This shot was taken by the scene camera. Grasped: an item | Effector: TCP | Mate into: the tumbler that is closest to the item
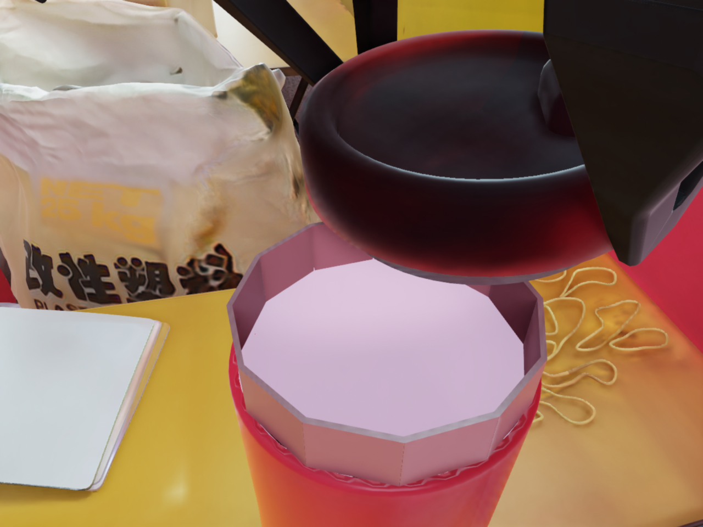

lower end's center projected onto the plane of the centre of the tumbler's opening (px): (463, 243)
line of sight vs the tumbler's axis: 47°
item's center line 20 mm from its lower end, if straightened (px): (484, 117)
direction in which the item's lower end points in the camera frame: [0.08, 0.74, 0.67]
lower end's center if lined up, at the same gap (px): (389, 245)
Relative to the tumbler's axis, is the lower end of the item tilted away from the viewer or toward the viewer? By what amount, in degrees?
4° away
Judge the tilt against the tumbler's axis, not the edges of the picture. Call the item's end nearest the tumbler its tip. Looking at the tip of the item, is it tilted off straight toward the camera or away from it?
Away
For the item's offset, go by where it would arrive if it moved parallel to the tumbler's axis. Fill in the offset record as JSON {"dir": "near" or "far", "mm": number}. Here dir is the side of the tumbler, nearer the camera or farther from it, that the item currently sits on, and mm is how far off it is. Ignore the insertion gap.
{"dir": "far", "mm": 28.0}
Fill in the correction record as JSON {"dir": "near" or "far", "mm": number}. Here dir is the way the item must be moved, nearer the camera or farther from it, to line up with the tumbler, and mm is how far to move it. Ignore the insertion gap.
{"dir": "near", "mm": 28.0}
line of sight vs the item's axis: 56°
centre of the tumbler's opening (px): (386, 302)
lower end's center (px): (472, 189)
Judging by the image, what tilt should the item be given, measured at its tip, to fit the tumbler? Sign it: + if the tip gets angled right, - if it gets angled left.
-4°
